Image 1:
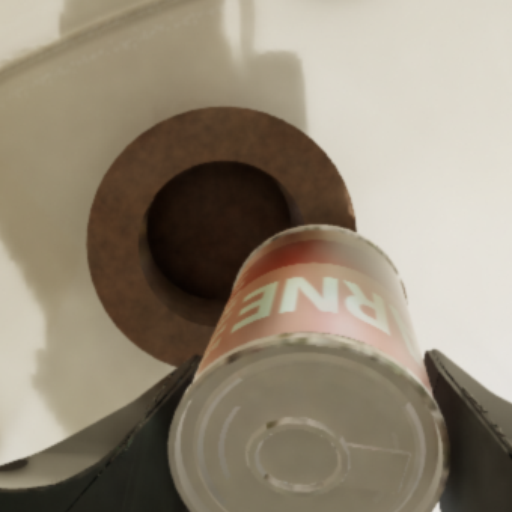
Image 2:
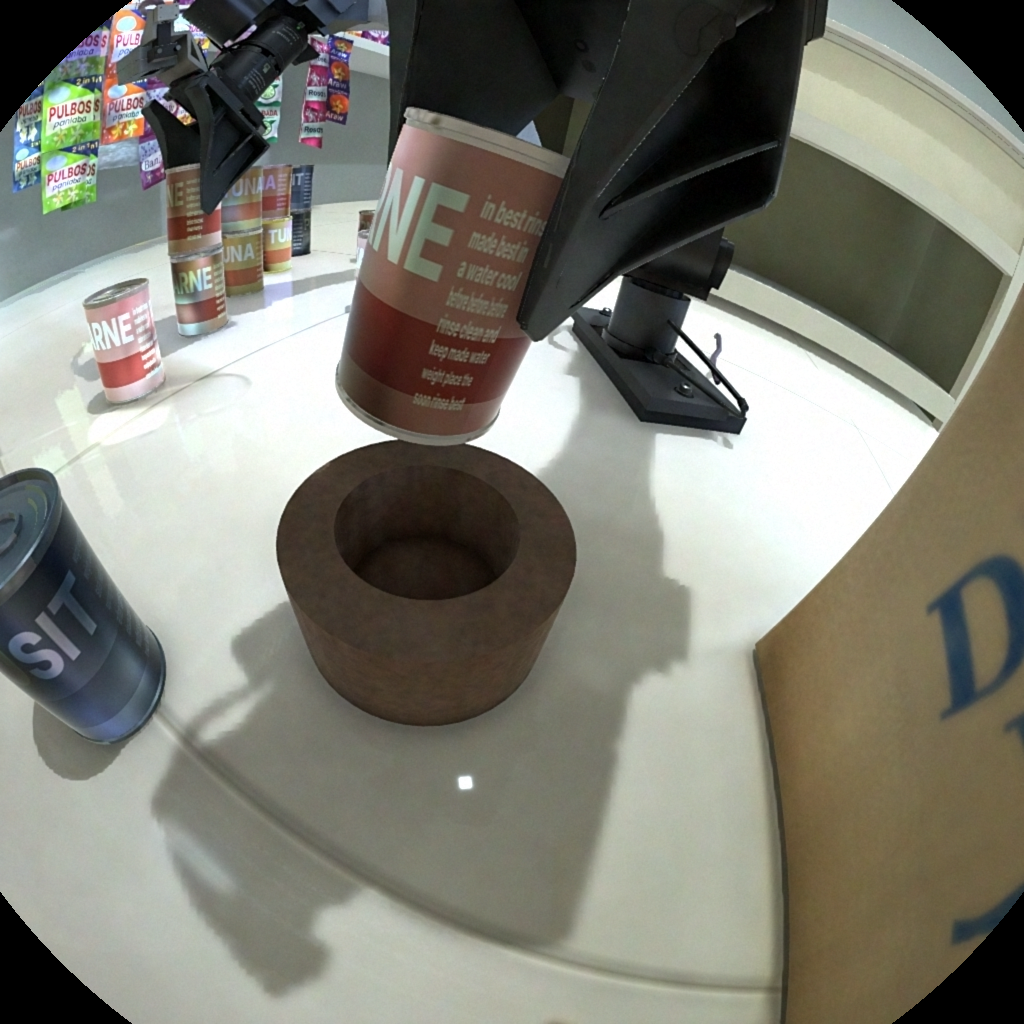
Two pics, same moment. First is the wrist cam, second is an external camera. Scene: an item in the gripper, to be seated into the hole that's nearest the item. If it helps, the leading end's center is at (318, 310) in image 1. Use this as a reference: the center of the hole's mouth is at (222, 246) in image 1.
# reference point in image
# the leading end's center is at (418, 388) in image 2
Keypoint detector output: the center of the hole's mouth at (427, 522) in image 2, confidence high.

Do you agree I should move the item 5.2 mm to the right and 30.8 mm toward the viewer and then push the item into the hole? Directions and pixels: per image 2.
Not yet. Tilt the item's tail end 11° to the left and 7° away from the viewer, pivoting on its leading end. Then make that move, and push it straight in.
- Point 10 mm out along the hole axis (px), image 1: (224, 251)
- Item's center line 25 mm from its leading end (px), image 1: (316, 345)
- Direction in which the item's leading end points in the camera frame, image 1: [-0.04, -0.38, 0.92]
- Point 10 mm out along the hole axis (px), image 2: (429, 498)
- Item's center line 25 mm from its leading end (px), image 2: (441, 319)
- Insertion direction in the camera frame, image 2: [-0.17, 0.72, 0.67]
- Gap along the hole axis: 28.8 mm
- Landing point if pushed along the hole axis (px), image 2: (414, 460)
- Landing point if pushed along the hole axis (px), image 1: (302, 286)
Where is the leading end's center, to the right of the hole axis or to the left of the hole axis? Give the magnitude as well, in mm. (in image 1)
Right, 26.8 mm
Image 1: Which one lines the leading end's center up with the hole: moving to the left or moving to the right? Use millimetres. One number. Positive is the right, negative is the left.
-26.8
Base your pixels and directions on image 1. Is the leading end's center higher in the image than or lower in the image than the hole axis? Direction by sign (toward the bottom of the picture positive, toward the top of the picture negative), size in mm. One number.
+16.1
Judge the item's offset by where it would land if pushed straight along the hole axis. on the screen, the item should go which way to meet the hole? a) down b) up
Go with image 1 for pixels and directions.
b
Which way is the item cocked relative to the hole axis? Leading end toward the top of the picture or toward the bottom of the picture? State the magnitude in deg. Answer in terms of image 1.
Up, 4°
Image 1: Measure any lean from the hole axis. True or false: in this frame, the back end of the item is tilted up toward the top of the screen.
False
